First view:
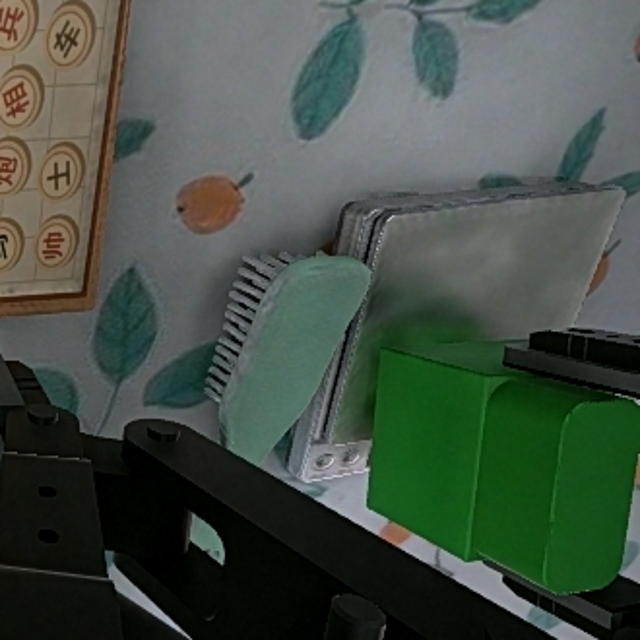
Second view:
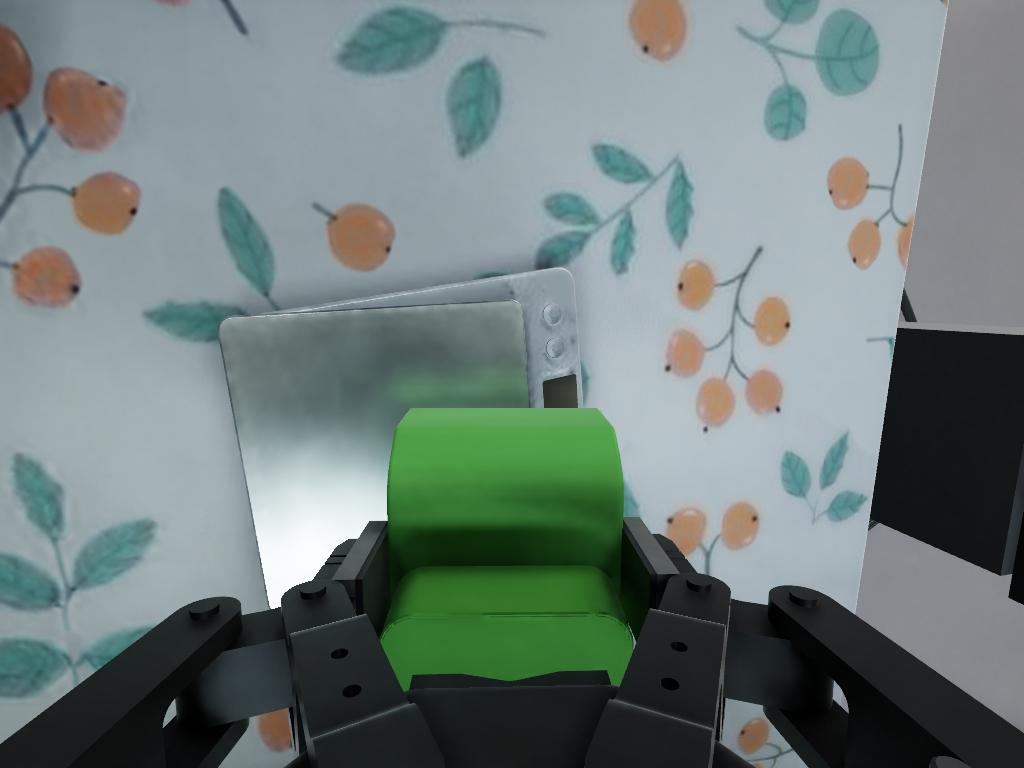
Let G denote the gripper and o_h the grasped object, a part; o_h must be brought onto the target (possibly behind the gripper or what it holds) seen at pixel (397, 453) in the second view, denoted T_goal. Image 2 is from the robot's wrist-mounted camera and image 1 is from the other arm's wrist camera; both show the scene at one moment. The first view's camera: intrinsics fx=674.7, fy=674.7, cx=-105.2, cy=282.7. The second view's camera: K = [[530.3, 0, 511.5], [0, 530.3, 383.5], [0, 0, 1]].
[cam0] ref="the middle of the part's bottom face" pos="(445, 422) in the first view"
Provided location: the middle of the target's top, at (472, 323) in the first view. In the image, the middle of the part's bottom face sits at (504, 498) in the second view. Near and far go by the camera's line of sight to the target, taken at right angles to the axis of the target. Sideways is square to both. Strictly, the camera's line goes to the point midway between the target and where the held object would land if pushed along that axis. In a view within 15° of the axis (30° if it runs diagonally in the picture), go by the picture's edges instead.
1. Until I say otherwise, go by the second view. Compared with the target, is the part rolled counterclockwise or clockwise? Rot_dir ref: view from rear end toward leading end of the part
Clockwise

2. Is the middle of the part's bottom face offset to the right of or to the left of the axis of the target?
Right

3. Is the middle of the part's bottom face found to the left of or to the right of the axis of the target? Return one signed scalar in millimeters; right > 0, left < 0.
+25.2

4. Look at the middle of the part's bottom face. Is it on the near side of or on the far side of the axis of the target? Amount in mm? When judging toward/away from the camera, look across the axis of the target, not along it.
Far side, 26.6 mm

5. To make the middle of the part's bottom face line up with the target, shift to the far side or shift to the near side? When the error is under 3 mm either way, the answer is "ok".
Near side

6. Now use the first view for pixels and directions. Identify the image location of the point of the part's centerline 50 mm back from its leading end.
(602, 479)

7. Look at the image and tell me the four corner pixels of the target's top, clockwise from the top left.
(382, 214), (631, 184), (545, 411), (327, 448)

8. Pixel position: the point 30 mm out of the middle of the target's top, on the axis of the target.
(556, 361)

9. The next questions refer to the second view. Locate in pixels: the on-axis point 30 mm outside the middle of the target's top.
(404, 482)

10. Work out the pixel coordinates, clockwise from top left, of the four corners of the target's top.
(213, 317), (523, 291), (543, 560), (268, 620)

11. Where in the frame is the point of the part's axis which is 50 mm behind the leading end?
(506, 578)

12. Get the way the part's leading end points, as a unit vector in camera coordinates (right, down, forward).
[-0.02, -0.18, 0.98]

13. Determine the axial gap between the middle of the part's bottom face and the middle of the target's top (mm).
14.5 mm

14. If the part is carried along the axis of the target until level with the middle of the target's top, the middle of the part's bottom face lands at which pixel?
(494, 484)

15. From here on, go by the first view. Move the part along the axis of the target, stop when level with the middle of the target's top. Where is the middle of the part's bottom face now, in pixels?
(412, 401)
